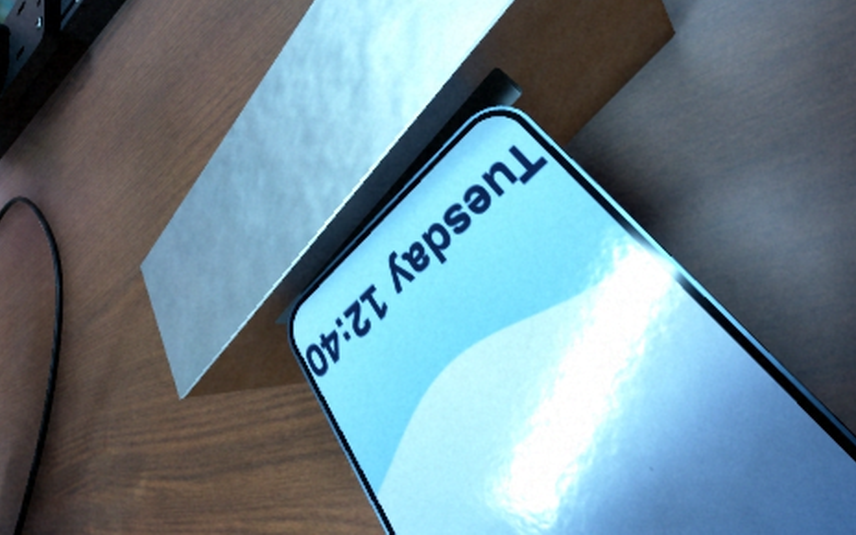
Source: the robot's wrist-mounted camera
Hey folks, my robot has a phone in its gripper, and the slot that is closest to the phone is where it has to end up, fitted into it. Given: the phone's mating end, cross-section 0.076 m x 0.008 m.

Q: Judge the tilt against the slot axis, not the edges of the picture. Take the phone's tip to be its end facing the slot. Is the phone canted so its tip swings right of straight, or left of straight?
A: Left
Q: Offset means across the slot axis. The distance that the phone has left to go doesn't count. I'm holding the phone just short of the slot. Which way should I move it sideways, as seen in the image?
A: Right.
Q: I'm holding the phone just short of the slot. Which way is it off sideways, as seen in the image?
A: Left.
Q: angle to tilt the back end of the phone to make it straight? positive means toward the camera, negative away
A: +3.4°
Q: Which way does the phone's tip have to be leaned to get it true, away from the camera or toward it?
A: Away
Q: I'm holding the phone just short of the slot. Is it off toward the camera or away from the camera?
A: It's off toward the camera.
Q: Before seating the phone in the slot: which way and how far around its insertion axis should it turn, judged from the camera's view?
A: counterclockwise 4.7°
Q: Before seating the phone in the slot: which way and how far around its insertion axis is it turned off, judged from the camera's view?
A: clockwise 4.7°
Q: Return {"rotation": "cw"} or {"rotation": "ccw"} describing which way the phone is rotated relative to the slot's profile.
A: {"rotation": "cw"}
